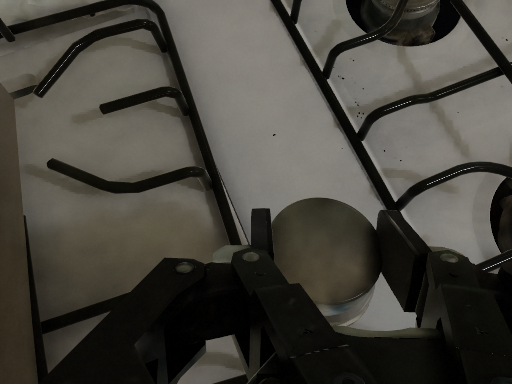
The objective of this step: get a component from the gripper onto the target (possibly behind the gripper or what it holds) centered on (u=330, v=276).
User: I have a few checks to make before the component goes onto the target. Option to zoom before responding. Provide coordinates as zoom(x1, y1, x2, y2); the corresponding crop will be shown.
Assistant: zoom(210, 154, 440, 384)
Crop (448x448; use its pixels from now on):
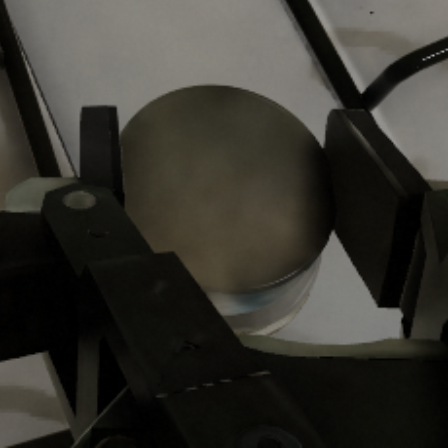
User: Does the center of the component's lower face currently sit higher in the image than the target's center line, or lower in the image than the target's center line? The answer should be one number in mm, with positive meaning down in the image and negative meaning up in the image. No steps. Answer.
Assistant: -4.0
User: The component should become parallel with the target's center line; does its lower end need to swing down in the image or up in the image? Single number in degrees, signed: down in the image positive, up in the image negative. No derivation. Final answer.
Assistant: -12
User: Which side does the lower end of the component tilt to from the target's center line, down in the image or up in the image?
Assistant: Down
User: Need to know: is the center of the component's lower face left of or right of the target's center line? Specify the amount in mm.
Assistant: Left, 6.1 mm
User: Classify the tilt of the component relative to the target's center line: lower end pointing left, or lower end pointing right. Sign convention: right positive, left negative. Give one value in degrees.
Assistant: -4
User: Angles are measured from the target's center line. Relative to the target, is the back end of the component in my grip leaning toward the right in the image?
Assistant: Yes
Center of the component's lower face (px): (211, 208)
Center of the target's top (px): (234, 237)
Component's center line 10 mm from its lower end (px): (220, 188)
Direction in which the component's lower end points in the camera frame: [-0.05, 0.54, 0.84]
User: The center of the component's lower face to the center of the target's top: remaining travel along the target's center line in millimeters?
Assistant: Can't tell exactly from nearly end-on: probably 4 to 24 mm. A side view would settle it.
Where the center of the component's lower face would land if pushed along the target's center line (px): (205, 219)
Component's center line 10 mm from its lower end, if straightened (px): (217, 198)
